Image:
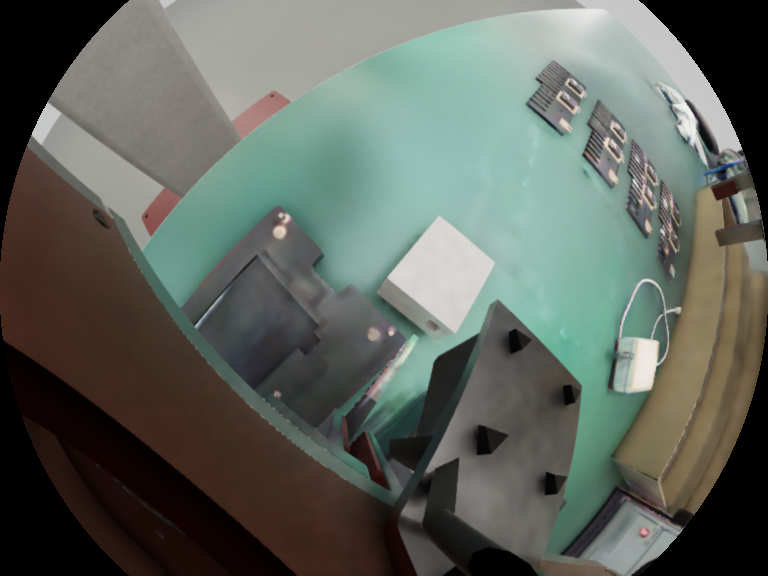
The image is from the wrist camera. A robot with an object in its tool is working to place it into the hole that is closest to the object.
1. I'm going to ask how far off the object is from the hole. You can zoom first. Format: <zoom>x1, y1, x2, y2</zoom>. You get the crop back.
<zoom>360, 300, 470, 410</zoom>
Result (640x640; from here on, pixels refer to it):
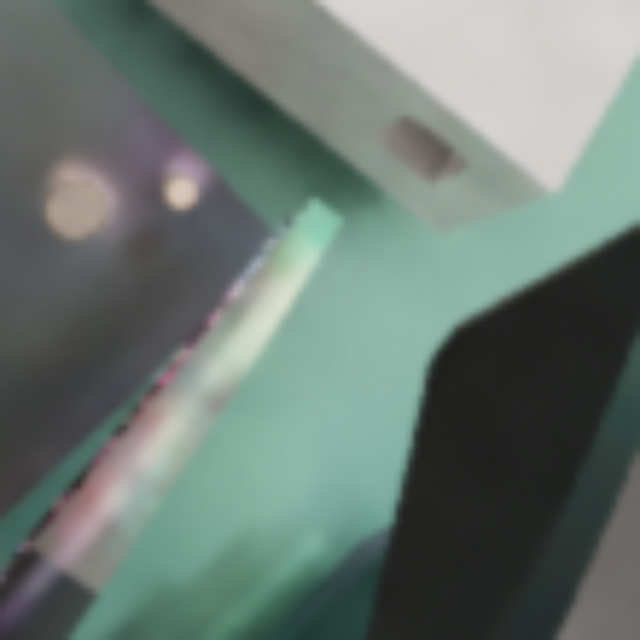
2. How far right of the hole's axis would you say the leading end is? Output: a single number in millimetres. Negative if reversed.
-4.4
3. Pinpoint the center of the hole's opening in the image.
(420, 150)
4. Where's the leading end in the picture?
(314, 218)
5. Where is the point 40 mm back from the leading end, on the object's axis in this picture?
(41, 600)
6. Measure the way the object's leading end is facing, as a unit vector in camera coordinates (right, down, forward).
[0.57, -0.70, 0.42]
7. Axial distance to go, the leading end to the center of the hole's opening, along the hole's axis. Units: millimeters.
12.1 mm
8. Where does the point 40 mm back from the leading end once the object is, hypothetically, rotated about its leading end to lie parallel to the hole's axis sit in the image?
(36, 597)
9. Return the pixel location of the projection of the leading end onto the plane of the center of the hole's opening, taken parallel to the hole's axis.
(387, 113)
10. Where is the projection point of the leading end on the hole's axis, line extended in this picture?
(349, 255)
